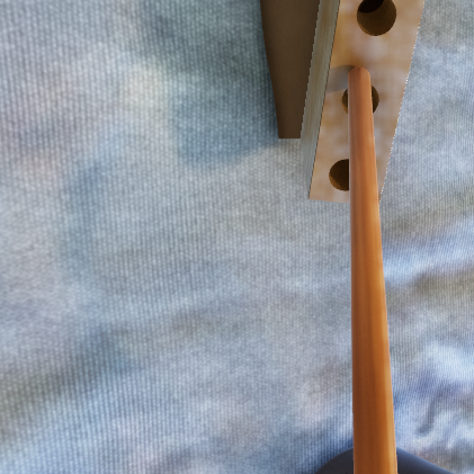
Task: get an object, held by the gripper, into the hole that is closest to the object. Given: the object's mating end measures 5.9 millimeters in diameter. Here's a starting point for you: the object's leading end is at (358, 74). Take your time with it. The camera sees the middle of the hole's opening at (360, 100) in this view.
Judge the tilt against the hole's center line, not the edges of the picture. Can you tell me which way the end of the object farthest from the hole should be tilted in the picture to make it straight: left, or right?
Right
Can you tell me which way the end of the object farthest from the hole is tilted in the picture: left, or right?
Left
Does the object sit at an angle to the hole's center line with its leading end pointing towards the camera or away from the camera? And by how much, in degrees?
towards, 13.2°
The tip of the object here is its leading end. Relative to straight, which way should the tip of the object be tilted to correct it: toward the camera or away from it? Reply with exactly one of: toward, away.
away
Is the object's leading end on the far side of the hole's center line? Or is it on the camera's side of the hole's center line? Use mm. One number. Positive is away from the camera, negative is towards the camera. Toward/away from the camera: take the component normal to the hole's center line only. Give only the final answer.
-7
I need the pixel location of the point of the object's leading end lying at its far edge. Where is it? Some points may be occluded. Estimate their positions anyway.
(362, 83)
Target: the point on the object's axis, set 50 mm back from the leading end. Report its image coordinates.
(364, 219)
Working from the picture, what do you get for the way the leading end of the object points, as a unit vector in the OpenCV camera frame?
[-0.01, -0.82, 0.58]
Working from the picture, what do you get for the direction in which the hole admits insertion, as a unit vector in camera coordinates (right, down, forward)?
[-0.10, -0.63, 0.77]
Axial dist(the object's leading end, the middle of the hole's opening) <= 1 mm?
yes
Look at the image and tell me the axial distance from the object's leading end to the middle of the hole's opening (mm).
1 mm
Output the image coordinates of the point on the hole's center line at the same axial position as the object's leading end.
(360, 101)
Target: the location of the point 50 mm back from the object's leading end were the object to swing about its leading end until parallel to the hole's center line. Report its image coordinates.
(388, 165)
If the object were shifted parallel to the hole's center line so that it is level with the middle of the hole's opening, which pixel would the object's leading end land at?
(358, 73)
